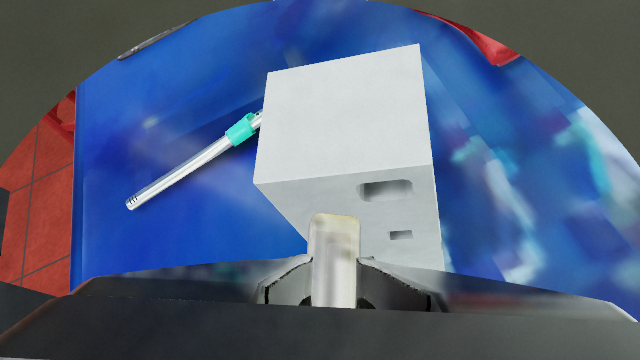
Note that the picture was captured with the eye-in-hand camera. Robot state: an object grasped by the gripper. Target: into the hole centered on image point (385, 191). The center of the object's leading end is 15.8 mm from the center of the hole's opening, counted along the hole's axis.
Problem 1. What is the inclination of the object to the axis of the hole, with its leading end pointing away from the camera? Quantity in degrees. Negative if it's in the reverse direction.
-4

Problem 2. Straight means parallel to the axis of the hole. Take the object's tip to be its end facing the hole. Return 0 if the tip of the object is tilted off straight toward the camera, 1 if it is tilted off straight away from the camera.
0

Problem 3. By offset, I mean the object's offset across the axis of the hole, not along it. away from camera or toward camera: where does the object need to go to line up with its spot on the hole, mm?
away from camera, 14.0 mm

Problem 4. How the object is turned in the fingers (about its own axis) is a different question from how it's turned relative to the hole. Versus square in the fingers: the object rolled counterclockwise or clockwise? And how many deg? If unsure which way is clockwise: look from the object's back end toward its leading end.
9° clockwise

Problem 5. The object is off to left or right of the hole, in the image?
Left

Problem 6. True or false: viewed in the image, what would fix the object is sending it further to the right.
True

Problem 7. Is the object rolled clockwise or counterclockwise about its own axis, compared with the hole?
clockwise

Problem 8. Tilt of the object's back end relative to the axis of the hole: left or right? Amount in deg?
1° left

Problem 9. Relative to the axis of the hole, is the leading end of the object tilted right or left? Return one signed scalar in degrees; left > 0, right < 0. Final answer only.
-1

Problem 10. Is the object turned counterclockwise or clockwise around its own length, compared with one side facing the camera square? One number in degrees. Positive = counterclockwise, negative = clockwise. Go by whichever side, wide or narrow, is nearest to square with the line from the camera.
-10

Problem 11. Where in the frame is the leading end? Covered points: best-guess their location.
[334, 217]

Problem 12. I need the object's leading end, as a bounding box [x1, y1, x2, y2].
[308, 209, 361, 224]

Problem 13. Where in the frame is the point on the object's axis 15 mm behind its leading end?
[332, 268]

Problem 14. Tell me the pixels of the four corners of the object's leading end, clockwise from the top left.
[313, 209], [361, 214], [354, 224], [308, 220]

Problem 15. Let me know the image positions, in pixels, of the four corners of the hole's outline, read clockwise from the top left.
[353, 184], [411, 178], [415, 197], [362, 202]

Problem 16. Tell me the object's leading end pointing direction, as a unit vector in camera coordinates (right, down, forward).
[0.05, -0.91, 0.42]

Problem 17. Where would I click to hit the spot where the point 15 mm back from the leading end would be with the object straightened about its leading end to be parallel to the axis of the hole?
[333, 267]

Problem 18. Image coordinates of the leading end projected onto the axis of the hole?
[387, 235]

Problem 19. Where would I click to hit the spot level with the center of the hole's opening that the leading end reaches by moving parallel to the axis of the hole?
[335, 171]

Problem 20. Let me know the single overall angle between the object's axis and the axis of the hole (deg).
4
